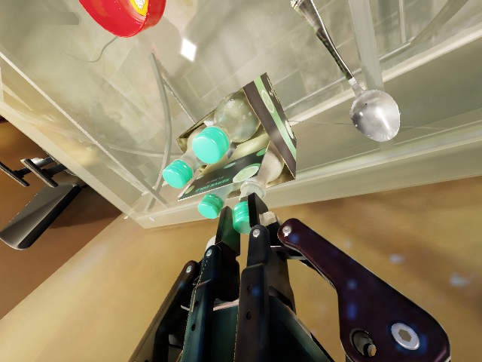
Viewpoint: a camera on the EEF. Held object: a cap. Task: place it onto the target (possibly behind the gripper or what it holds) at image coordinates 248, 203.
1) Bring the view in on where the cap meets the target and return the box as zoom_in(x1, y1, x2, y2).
zoom_in(190, 170, 290, 270)
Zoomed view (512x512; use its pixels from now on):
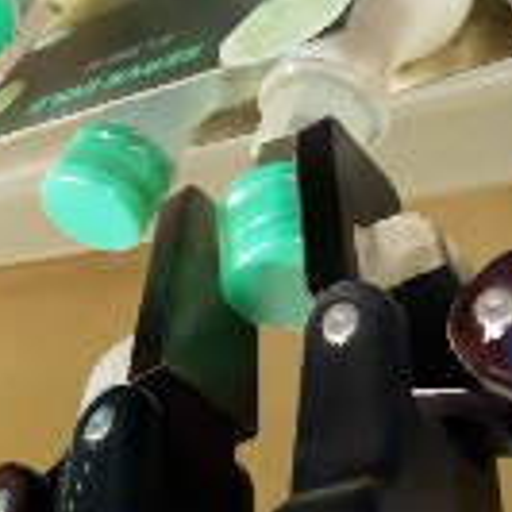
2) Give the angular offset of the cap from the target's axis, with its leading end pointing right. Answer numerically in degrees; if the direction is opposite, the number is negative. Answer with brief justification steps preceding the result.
Leading end at (287, 207)
10 mm back along its center line: (293, 254)
If it were straight, that would be at (270, 252)
The difference has a component of 22.3 px right
At about 5.95 px/mm, that's 22.3 / 5.95 = 3.7 mm
Its back end leans asin(3.7 / 10) = 22° that way, so its leading end points left
Final answer: -22
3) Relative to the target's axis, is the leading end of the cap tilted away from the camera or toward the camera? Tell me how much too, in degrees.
6 degrees away
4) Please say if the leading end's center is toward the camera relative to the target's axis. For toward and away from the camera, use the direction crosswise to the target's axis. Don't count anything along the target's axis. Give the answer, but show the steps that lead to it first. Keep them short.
Leading end at (287, 207), target at (299, 170)
Gap along the axis ≈ 6.9 mm
Pushed straight on, it lands at (298, 179)
Its miss has a component of 8.8 px away from the camera
Scale that way ≈ 3.47 px/mm
Offset = 8.8 / 3.47 = 2.5 mm
Final answer: No
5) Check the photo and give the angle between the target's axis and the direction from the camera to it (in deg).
50
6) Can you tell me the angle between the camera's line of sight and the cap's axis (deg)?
51
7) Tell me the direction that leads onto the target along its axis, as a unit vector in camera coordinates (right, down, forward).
[0.32, -0.62, 0.71]
